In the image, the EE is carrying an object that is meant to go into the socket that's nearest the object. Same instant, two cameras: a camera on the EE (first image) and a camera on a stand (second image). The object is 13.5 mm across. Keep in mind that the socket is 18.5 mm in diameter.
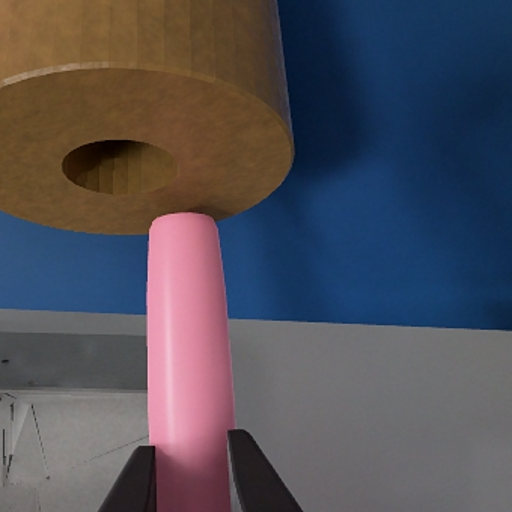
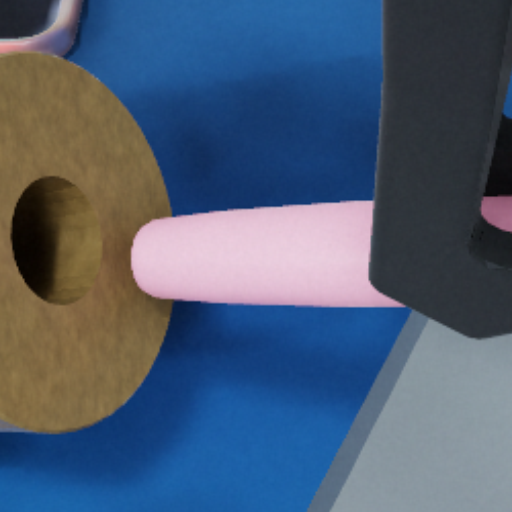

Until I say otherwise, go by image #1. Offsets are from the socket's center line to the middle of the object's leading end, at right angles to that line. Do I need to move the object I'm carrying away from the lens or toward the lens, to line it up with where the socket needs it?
I need to move it toward the lens.
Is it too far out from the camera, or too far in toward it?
Too far out from the camera, 12.4 mm.
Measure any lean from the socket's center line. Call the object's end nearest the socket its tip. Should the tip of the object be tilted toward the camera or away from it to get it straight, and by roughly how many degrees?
Away from the camera, 8°
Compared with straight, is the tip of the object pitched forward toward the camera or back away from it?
The tip is pitched forward toward the camera.
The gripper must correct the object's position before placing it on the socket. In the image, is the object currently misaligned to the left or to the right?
To the right
